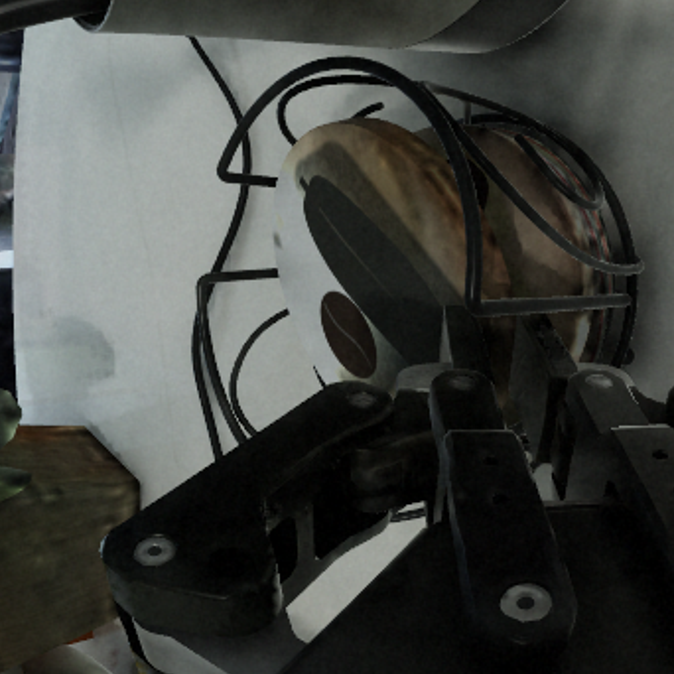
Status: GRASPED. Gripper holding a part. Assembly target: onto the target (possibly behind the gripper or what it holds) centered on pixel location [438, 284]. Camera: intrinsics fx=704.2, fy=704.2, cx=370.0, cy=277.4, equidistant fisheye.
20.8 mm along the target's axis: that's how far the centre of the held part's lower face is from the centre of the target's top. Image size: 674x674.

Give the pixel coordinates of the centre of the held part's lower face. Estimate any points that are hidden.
[389, 286]

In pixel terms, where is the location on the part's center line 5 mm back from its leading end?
[376, 292]

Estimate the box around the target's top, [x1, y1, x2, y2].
[334, 123, 579, 442]

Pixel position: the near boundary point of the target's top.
[579, 274]

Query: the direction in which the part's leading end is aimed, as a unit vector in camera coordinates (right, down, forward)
[0.78, -0.31, 0.54]

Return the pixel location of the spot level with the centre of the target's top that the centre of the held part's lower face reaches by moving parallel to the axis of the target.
[436, 283]

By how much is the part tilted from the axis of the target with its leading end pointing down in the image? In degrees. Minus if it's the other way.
-15

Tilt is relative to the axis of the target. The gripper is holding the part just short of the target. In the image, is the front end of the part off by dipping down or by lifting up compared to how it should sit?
up

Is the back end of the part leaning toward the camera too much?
No

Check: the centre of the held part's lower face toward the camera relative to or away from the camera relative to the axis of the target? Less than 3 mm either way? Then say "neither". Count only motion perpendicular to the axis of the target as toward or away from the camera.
neither

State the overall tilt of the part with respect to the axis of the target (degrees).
18 degrees
